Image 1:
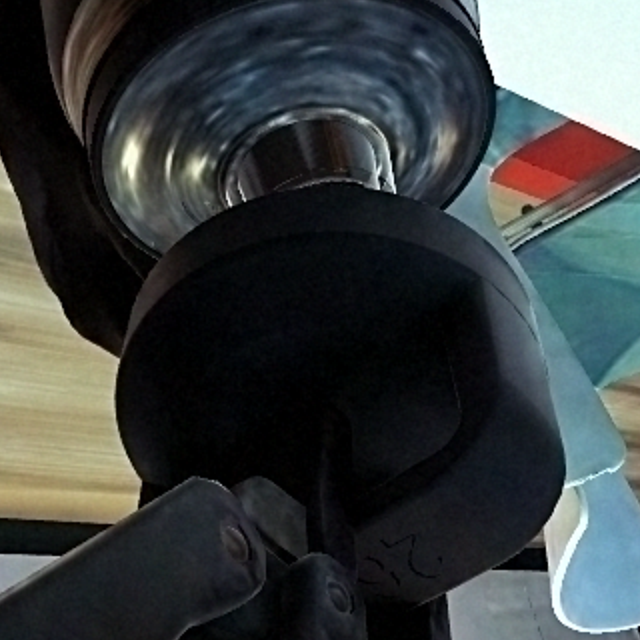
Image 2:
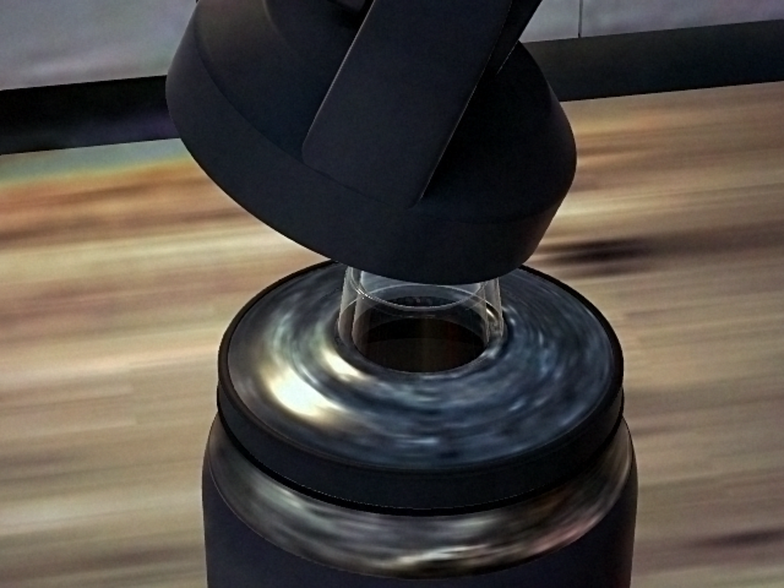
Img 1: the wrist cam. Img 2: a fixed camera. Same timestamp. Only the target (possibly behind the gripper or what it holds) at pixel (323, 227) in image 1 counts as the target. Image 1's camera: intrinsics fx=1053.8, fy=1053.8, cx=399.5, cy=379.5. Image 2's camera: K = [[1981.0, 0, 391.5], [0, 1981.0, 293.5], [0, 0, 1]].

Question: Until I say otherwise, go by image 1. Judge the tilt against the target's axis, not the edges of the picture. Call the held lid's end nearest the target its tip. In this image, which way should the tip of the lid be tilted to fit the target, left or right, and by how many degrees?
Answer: Left, 9 degrees
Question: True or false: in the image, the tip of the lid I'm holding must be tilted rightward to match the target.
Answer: False
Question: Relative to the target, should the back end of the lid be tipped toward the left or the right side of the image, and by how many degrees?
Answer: Toward the right side, 9 degrees
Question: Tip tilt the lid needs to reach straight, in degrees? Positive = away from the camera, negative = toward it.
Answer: -22°
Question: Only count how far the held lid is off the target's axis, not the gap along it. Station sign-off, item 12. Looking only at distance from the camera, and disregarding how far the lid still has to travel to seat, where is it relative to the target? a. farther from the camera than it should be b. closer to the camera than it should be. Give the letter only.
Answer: a
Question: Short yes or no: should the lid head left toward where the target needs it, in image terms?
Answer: No
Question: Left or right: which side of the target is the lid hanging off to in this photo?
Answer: left
